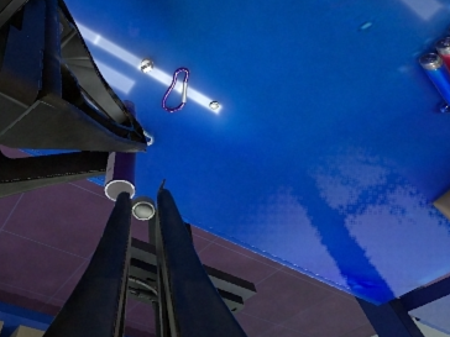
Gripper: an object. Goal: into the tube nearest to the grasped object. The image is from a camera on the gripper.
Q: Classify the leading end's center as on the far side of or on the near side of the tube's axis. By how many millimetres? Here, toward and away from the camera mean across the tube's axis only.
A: Near side, 2.8 mm
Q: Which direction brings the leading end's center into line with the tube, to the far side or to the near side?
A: Far side
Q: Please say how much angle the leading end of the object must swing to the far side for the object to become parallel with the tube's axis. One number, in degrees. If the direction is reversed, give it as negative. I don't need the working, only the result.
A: -9
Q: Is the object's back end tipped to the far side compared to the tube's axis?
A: No
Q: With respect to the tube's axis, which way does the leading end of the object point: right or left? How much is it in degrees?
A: Right, 1 deg
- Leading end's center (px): [143, 204]
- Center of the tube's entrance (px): [119, 190]
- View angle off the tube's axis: 50 deg
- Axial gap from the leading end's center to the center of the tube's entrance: 8.3 mm
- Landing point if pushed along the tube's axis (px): [143, 186]
